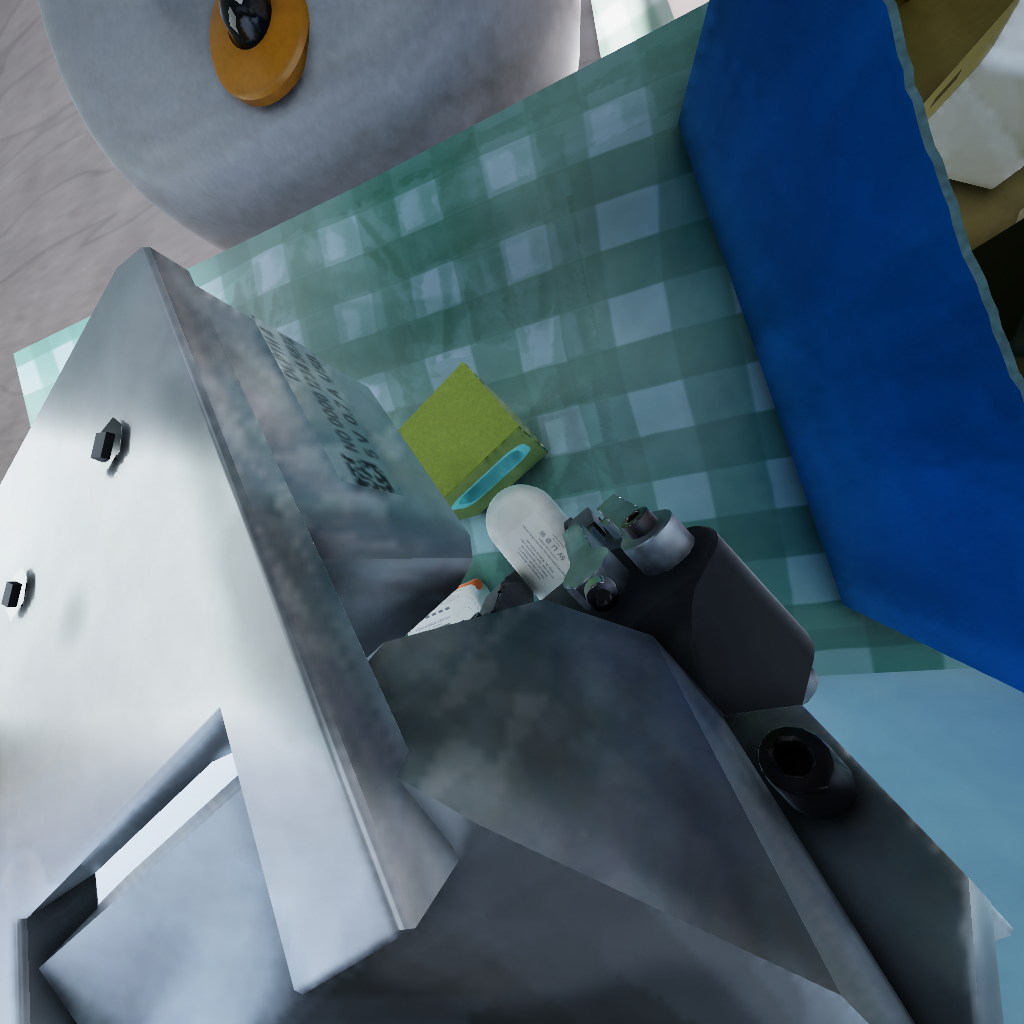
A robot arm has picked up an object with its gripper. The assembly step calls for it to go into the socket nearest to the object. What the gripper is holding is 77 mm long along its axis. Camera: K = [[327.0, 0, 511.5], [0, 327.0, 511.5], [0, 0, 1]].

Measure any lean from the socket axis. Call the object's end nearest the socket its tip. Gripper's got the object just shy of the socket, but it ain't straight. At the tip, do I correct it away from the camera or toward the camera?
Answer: Toward
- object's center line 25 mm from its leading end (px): (531, 529)
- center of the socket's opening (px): (492, 478)

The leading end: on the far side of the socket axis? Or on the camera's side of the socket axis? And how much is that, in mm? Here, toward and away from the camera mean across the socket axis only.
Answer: Can't tell exactly from this view: probably between 11 mm to the camera's side and 0 mm. A closer look or another angle would help.

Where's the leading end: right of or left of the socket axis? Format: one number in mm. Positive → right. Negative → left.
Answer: -2

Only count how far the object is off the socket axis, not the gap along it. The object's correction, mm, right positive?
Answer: 2 mm
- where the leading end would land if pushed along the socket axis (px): (489, 479)
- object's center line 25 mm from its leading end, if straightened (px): (531, 529)
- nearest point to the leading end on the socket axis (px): (503, 492)
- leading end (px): (501, 494)
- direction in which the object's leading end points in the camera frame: [-0.63, -0.76, 0.17]
